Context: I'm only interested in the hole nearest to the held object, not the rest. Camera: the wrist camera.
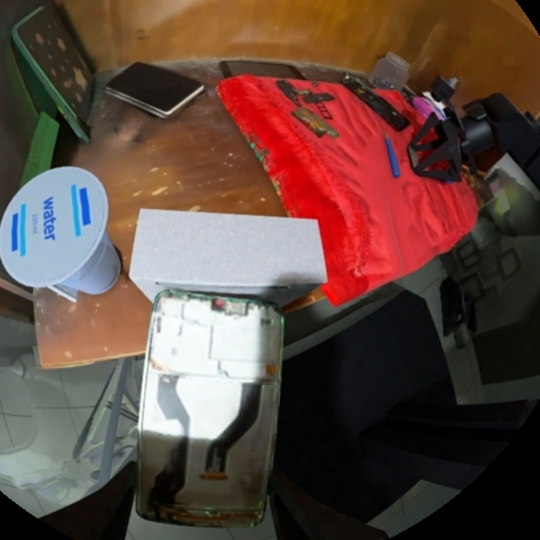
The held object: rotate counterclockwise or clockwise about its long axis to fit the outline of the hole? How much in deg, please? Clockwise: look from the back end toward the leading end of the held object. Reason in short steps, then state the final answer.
Across its leading end, its midline runs from [163, 289] to [277, 302]
Matched to the hole, that would run from [163, 289] to [276, 302]
So it's rolled about 1° counterclockwise
=> 1 degree clockwise
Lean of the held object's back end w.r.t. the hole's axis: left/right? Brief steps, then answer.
Leading end at [220, 297]
50 mm back along its center line: [212, 387]
If it were straight, that would be at [221, 388]
The difference has a component of 8.9 px left
At about 1.97 px/mm, that's 8.9 / 1.97 = 4.5 mm
Its back end leans asin(4.5 / 50) = 5° that way, so its leading end points right
=> left
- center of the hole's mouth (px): [224, 287]
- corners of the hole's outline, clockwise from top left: [155, 281], [292, 285], [287, 288], [157, 285]
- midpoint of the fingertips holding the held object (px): [203, 476]
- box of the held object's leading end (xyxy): [162, 288, 278, 302]
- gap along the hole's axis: 4.0 mm
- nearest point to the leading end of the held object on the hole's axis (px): [224, 294]
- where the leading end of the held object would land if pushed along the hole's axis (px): [220, 290]
